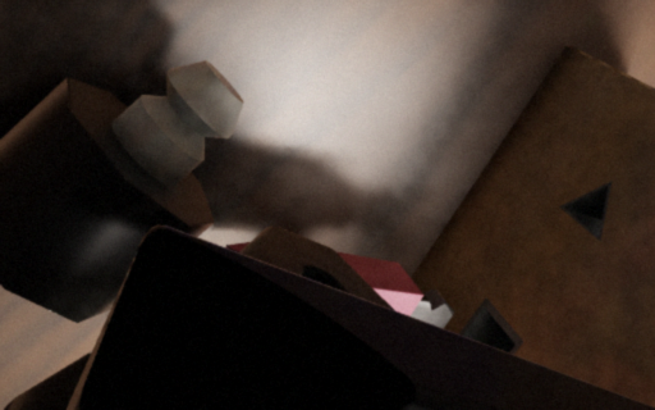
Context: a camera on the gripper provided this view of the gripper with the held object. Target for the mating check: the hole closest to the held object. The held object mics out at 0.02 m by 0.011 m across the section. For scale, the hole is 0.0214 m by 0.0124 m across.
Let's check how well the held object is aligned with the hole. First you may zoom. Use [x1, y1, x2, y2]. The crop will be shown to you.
[290, 100, 600, 410]
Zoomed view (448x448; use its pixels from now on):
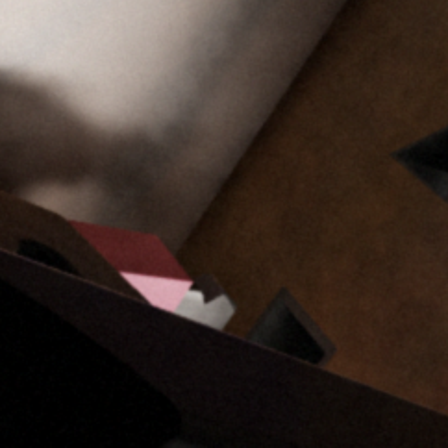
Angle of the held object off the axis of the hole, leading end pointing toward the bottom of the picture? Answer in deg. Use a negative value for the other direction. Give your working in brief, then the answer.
Leading end at (216, 316)
10 mm back along its center line: (171, 312)
If it were straight, that would be at (170, 311)
The difference has a component of 0.9 px toward the bottom of the picture
At about 6.59 px/mm, that's 0.9 / 6.59 = 0.1 mm
Its back end leans asin(0.1 / 10) = 1° that way, so its leading end points toward the top of the picture
Final answer: -1
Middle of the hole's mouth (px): (266, 371)
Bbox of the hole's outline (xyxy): [213, 298, 325, 444]
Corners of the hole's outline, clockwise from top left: (280, 298), (325, 353), (251, 444), (213, 387)
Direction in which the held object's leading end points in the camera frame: [0.81, 0.19, 0.56]
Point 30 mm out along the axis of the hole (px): (129, 361)
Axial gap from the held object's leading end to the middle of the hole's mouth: 12.6 mm
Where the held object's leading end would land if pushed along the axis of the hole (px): (269, 323)
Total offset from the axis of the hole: 7.9 mm
